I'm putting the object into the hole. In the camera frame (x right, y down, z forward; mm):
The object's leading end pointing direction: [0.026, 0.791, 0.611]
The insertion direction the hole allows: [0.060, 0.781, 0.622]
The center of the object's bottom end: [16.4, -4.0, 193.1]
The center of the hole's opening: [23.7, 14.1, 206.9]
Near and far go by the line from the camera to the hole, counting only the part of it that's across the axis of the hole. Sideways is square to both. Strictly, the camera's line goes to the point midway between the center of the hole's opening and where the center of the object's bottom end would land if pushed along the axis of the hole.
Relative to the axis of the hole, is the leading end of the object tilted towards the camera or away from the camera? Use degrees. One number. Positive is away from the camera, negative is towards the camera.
-1
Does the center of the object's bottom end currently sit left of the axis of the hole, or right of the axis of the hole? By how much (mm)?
Left, 6.0 mm
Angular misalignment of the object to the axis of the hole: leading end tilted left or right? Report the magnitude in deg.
Left, 2 degrees
